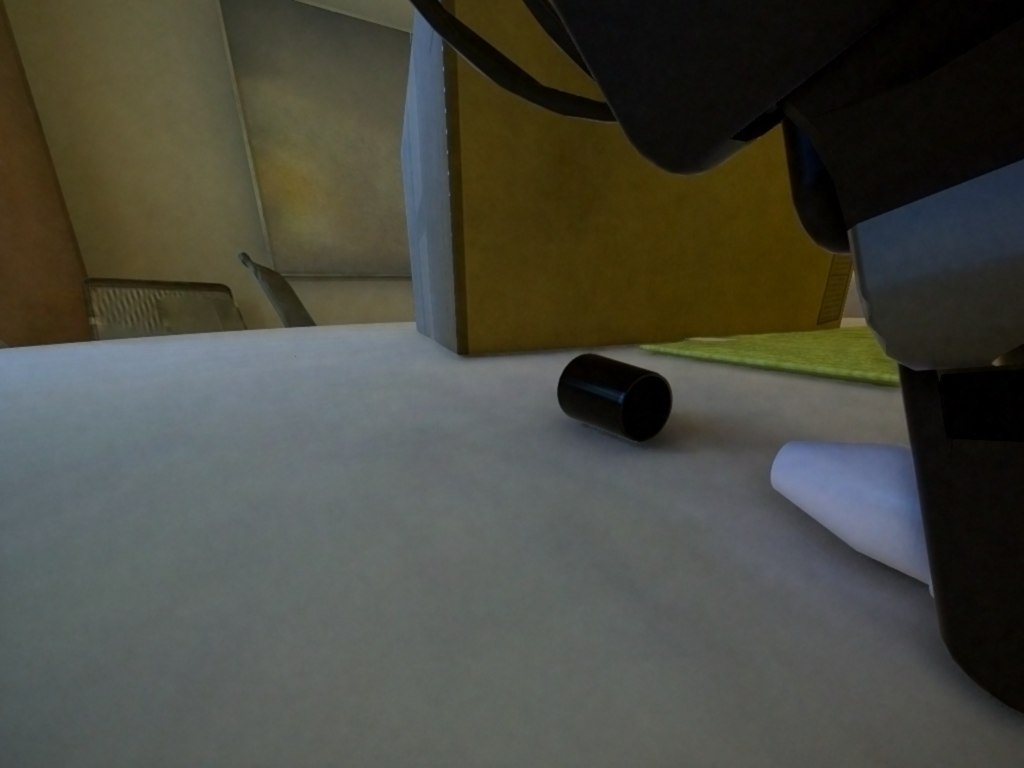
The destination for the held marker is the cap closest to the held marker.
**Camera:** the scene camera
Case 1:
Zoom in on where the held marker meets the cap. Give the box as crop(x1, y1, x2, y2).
crop(530, 220, 940, 630)
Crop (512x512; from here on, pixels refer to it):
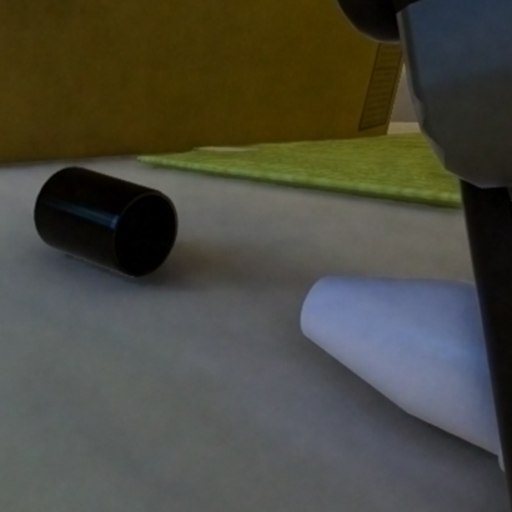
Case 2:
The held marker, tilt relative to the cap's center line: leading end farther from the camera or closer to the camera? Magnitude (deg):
0°
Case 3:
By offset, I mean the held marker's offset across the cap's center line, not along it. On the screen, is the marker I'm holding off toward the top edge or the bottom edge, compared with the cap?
bottom
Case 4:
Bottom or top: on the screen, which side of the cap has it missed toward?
bottom
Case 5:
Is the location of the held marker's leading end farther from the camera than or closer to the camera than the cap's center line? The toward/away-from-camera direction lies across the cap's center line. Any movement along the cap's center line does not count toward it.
Farther
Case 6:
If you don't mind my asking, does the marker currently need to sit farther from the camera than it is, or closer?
closer
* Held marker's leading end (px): (320, 306)
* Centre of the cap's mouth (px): (146, 234)
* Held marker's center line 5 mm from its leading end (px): (372, 325)
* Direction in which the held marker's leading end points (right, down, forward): [-0.41, -0.18, 0.89]
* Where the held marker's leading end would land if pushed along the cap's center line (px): (148, 244)
